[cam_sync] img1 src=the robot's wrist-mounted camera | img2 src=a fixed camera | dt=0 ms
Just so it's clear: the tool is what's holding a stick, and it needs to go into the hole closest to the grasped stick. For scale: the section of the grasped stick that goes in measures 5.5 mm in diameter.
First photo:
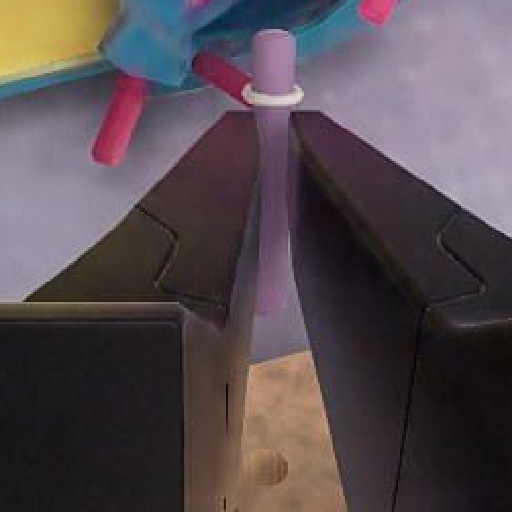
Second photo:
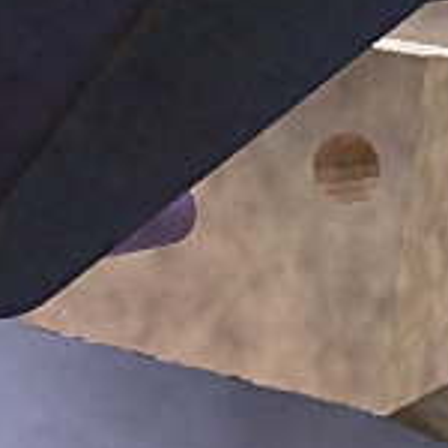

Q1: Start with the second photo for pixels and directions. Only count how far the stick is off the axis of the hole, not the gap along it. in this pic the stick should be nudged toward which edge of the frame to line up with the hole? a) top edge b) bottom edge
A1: a

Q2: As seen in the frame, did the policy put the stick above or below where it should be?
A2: Below

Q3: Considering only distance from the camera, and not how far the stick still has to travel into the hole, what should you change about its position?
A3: Move it closer to the camera
